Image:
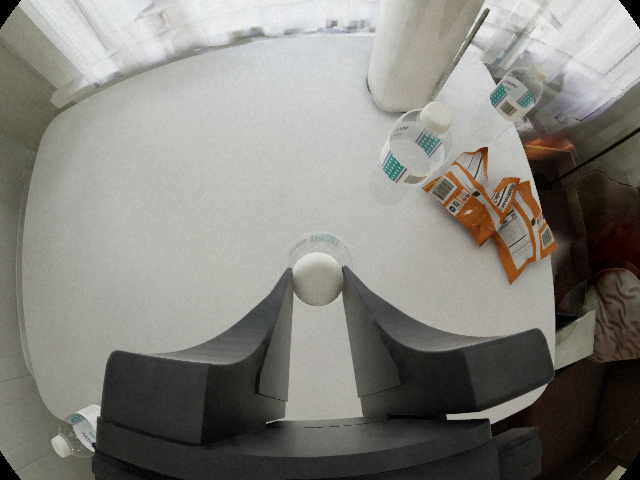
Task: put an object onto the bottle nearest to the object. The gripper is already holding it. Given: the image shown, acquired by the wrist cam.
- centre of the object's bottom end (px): (317, 277)
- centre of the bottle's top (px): (319, 264)
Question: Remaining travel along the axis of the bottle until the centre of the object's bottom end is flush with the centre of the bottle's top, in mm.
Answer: Unclear when looking along the axis: roughly 16 to 35 mm. A look from the side would help.
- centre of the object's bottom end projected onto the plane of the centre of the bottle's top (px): (317, 277)
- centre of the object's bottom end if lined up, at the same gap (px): (320, 261)
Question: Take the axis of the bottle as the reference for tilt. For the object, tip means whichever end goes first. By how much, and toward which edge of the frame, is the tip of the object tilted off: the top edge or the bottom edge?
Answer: 16° toward the top edge
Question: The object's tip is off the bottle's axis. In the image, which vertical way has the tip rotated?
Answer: Up
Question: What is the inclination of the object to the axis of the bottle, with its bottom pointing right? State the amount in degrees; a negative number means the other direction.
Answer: -2
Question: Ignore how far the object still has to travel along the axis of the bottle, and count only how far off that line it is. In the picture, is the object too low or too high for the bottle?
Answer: It's too low in the picture.
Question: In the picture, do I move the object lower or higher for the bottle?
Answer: Move it higher in the picture.
